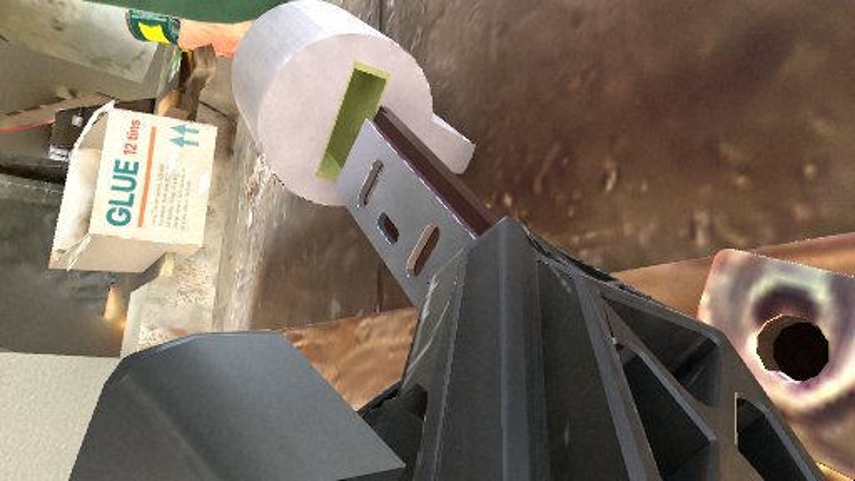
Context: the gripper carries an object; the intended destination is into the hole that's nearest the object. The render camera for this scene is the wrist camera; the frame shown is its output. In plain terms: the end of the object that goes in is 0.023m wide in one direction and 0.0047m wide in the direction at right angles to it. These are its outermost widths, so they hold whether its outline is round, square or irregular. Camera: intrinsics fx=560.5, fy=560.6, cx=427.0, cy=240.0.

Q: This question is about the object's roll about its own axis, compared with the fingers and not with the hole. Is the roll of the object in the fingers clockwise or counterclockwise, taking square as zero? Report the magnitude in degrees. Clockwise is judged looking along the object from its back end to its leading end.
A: Counterclockwise, 1 deg
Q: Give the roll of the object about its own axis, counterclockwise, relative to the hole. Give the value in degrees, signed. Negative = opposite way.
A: -2
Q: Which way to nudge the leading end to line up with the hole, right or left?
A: Right
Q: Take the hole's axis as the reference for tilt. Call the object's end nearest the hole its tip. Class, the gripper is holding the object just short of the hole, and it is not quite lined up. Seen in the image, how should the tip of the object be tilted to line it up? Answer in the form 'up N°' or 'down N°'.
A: down 6°
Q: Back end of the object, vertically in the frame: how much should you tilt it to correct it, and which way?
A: 6°, up
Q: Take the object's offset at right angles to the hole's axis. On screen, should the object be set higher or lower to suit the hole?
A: higher
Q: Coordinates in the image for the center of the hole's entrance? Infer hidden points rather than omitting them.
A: [351, 126]
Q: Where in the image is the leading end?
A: [360, 148]
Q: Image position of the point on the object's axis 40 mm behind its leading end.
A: [442, 248]
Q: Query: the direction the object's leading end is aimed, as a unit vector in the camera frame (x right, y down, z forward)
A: [-0.47, -0.58, 0.67]
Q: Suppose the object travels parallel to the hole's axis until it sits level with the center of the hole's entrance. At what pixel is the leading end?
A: [346, 133]
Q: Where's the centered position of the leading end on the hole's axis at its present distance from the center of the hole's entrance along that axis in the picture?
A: [365, 141]
